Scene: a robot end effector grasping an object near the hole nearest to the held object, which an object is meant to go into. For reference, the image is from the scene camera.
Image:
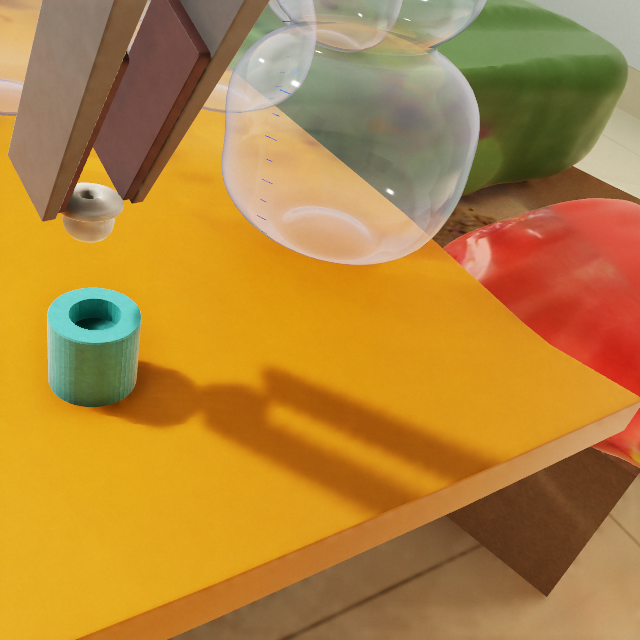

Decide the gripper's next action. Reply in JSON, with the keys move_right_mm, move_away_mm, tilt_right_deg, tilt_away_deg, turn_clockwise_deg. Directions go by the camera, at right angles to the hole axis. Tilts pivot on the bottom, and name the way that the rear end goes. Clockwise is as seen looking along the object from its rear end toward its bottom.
{"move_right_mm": 2.4, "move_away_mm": -7.7, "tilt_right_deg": 0, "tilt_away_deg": -1, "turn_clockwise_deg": 0}
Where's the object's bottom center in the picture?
[88, 232]
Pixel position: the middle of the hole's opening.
[95, 313]
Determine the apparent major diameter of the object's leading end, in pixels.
47
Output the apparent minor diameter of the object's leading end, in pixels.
23
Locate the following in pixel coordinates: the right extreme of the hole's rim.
[121, 314]
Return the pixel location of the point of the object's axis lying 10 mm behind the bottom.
[89, 199]
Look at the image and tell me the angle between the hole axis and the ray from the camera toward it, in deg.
52
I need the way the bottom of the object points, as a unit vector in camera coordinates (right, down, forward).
[-0.21, 0.79, 0.58]
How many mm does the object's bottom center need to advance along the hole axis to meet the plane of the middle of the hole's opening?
21.5 mm
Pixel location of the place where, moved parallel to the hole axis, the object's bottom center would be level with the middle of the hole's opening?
[86, 296]
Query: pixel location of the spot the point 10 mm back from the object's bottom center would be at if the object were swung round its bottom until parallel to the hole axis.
[89, 199]
